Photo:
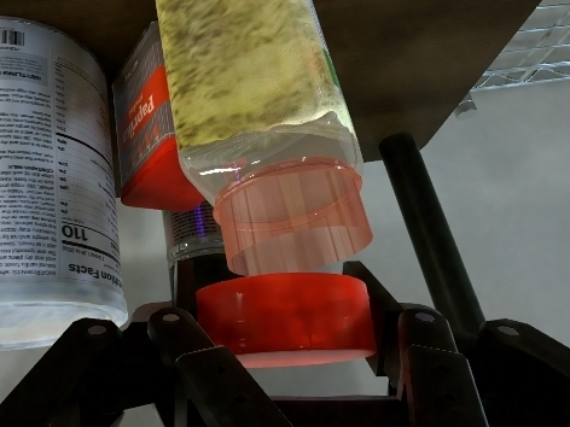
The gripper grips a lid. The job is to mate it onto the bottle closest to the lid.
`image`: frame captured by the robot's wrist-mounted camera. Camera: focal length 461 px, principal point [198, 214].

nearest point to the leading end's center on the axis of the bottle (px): [307, 290]
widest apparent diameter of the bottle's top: 154 px
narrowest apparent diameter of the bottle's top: 57 px

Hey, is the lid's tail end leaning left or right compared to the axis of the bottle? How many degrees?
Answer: 6.0° left

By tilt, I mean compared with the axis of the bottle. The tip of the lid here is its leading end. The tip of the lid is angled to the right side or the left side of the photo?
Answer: It is angled to the right side.
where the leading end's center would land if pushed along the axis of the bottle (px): [257, 208]
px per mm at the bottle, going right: 2.9
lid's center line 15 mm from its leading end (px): [281, 343]

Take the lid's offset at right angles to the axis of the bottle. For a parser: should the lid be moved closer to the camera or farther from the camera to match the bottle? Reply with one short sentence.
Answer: It should be moved farther from the camera.

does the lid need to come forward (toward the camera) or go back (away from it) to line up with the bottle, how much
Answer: back, 2.9 mm
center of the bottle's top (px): [286, 205]
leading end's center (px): [276, 295]
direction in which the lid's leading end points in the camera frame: [-0.04, -0.92, 0.38]
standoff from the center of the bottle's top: 30.9 mm
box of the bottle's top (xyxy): [212, 167, 363, 233]
